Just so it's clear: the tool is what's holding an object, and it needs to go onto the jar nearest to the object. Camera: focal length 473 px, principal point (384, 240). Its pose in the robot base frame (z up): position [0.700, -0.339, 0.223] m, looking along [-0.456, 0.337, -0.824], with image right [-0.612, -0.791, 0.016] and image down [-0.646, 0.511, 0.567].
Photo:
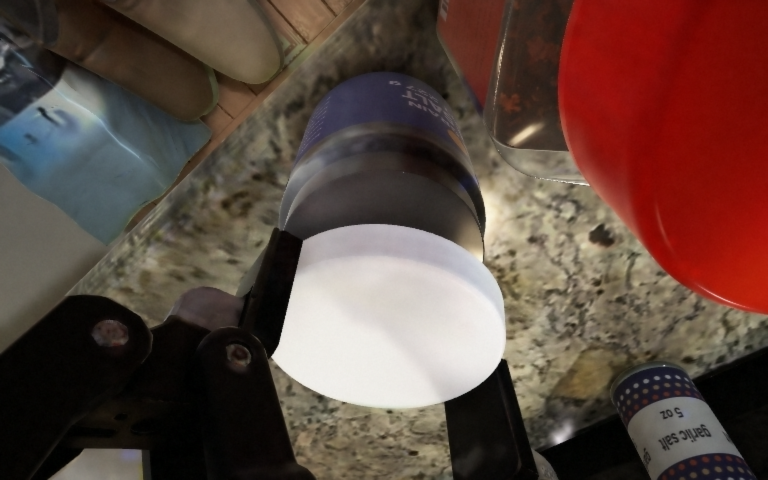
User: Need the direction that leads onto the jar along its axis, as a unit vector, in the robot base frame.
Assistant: [0.00, 0.00, -1.00]
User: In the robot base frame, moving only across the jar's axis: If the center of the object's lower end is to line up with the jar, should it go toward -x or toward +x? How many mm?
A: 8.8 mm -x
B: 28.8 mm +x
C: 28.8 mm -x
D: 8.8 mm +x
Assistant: D
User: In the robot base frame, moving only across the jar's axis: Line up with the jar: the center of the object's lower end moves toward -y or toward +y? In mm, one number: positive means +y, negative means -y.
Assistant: -6.4
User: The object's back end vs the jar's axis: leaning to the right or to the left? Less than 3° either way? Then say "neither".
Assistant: left
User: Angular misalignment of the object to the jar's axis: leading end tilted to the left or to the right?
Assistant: right
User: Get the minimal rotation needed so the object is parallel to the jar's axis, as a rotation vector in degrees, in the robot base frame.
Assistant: [9, 2, 0]
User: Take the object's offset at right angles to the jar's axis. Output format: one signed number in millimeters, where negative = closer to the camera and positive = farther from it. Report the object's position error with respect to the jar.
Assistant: 10.9
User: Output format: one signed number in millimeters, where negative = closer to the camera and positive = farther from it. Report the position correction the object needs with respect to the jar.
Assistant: -10.9
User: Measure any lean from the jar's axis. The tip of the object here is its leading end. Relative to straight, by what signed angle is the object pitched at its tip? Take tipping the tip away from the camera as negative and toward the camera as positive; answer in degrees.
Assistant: +7°
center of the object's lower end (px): (383, 312)
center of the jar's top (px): (382, 263)
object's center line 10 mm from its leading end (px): (379, 341)
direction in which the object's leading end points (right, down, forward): [0.10, -0.66, 0.74]
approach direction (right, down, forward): [-0.02, -0.57, 0.82]
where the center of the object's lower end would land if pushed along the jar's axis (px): (383, 292)
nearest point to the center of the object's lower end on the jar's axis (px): (382, 282)
